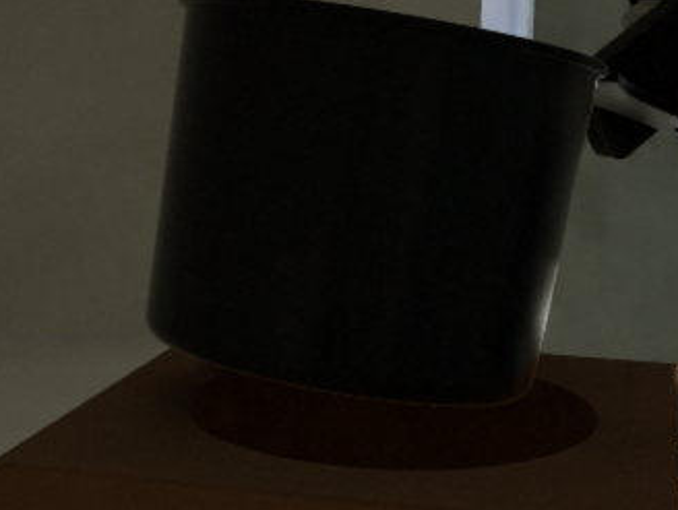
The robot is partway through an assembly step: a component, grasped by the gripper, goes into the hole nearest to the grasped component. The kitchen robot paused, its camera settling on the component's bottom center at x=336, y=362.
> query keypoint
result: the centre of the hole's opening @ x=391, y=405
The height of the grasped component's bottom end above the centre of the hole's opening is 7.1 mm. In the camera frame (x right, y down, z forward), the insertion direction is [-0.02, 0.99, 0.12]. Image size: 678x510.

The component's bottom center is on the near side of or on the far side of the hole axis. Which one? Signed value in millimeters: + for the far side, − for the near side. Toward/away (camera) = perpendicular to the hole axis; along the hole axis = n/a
2
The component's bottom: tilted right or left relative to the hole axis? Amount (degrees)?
8.2 degrees left
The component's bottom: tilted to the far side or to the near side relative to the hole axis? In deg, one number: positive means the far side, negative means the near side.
-5.1
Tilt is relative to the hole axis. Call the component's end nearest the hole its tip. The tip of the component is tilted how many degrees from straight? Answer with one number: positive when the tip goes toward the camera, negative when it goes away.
+5.1°
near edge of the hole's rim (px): x=394, y=470
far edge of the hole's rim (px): x=388, y=357
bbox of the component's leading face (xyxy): [146, 322, 525, 411]
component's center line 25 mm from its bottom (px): x=359, y=227
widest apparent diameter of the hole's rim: 413 px
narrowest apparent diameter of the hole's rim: 112 px
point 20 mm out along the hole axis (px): x=394, y=296
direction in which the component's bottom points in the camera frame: [-0.17, 0.98, 0.04]
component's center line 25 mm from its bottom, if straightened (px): x=339, y=226
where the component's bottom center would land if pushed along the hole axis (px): x=335, y=400
